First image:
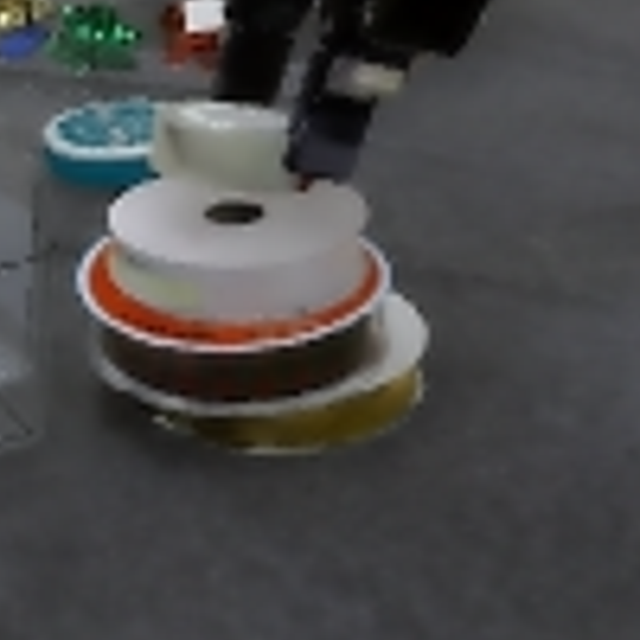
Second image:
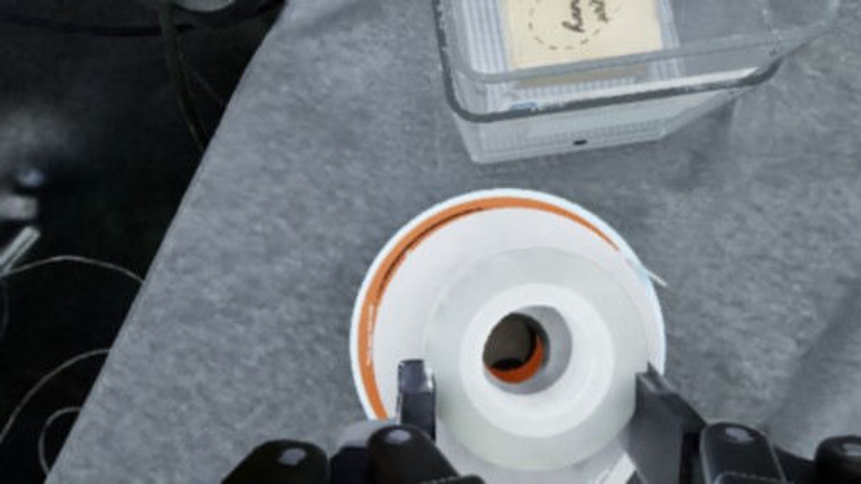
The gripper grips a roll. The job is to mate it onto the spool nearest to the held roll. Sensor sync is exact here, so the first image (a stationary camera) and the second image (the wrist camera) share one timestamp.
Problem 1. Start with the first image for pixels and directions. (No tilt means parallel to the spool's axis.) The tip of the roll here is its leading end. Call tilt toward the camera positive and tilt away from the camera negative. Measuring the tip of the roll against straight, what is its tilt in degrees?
+9°
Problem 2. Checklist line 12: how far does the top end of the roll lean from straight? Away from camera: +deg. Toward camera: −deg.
9°
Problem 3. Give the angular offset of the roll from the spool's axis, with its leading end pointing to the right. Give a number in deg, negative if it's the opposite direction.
-9
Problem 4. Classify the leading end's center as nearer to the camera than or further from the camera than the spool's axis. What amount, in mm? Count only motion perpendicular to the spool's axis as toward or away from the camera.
0 mm
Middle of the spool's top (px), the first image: (234, 211)
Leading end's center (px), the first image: (232, 172)
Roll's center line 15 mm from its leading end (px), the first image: (238, 128)
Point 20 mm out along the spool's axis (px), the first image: (231, 156)
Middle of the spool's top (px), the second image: (515, 347)
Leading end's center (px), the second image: (522, 346)
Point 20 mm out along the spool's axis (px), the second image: (523, 345)
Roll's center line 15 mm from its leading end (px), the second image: (533, 357)
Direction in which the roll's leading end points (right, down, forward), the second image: [-0.03, -0.02, 1.00]
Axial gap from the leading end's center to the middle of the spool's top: 14 mm
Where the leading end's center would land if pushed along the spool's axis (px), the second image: (517, 348)
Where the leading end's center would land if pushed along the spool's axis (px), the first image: (233, 210)
